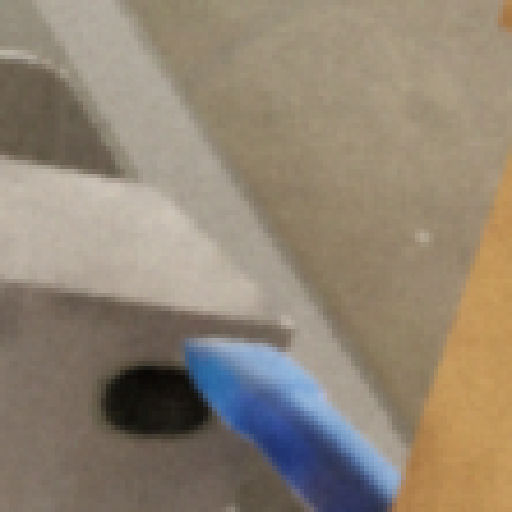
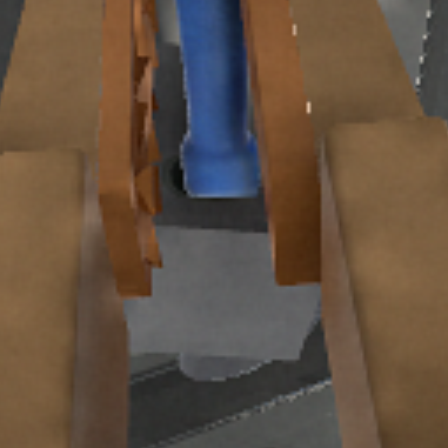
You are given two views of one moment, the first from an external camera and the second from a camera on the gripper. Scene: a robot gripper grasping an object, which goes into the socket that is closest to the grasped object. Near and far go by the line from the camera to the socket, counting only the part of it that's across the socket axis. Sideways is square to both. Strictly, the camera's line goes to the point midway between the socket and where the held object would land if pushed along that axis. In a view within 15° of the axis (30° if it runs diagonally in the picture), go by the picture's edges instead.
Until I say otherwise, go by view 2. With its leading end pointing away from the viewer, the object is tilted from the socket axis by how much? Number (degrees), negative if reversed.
-3

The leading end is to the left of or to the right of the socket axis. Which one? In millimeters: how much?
2.3 mm right

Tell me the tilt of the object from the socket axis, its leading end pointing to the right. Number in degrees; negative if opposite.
13

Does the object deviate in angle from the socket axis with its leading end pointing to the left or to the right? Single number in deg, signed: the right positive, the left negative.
13

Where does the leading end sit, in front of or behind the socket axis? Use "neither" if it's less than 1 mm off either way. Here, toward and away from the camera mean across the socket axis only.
In front
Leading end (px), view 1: x=219, y=347
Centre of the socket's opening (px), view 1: x=159, y=402
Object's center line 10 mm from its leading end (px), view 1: x=296, y=425
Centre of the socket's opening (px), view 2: x=208, y=175
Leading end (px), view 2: x=224, y=195
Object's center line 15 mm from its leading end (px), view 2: x=213, y=96
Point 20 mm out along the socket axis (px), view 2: x=231, y=65
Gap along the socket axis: 7.2 mm
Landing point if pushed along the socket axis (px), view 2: x=216, y=232
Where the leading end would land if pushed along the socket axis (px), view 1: x=180, y=305

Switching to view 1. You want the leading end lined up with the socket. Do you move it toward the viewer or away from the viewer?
Away

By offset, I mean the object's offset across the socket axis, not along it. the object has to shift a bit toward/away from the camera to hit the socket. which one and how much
away, 4.7 mm
